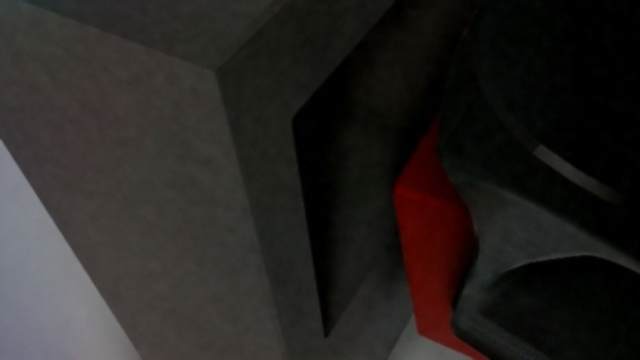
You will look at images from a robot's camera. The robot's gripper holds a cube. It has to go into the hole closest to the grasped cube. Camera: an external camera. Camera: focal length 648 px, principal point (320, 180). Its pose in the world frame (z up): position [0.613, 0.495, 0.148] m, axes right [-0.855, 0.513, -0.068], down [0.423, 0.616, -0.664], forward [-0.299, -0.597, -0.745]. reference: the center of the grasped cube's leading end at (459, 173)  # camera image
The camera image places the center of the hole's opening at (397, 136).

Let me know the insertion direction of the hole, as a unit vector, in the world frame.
[0.46, -0.89, 0.00]

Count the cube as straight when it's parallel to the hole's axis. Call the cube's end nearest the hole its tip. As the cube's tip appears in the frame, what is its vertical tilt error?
Tip tilted down
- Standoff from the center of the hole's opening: 0.53 cm

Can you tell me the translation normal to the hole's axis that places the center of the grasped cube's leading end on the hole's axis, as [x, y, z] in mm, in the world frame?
[15.3, 7.9, 22.7]

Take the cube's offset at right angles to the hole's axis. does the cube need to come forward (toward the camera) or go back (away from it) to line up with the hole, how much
forward, 28.3 mm

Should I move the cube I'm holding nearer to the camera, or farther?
I should move it nearer.
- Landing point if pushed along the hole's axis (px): (434, 164)

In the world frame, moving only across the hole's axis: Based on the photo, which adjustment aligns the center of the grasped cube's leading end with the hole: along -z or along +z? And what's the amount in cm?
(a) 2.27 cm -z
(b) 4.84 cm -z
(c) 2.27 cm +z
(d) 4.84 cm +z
c

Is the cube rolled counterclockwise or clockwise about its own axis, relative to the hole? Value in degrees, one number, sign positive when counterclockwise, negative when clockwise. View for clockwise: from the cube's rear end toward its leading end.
+4

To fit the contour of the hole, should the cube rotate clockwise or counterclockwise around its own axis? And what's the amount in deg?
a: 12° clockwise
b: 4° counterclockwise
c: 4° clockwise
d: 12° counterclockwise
c

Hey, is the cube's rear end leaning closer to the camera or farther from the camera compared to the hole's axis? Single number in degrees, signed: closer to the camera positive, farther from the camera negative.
+4
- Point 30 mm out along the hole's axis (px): (588, 206)
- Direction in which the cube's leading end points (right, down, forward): [-0.84, -0.29, 0.45]

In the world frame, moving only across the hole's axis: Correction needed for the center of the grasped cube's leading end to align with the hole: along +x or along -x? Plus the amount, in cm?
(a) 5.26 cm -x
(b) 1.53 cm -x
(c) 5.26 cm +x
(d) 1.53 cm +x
d
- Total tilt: 5°
